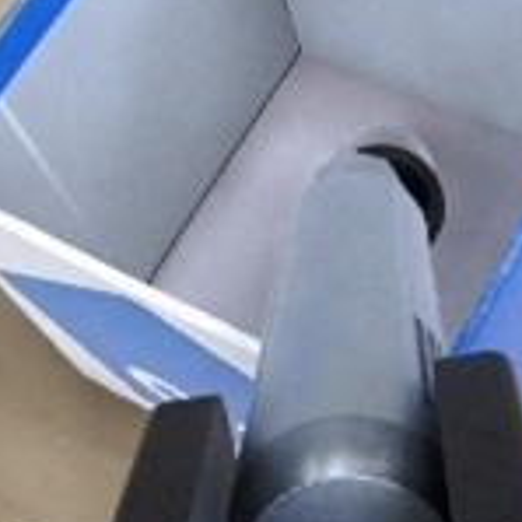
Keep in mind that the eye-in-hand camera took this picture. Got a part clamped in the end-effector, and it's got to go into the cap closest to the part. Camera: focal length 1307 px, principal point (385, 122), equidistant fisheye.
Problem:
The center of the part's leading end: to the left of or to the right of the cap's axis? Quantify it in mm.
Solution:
Left, 3.9 mm
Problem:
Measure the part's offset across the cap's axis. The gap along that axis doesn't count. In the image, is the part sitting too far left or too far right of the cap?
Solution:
Left
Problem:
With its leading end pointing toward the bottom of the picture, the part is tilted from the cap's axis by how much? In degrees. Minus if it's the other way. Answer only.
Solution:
-5
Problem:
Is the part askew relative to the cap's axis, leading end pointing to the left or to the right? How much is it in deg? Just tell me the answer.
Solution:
Left, 1 degree
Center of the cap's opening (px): (380, 209)
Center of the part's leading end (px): (357, 198)
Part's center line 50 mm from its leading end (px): (354, 299)
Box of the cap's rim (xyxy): [328, 157, 431, 258]
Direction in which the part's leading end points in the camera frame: [-0.01, -0.20, 0.98]
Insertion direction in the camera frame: [0.00, -0.12, 0.99]
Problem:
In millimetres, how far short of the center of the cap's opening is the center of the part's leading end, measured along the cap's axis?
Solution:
Can't tell exactly when looking along the axis: roughly 0 to 14 mm. A look from the side would settle it.
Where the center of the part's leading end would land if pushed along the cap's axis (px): (358, 190)
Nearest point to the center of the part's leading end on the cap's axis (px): (380, 217)
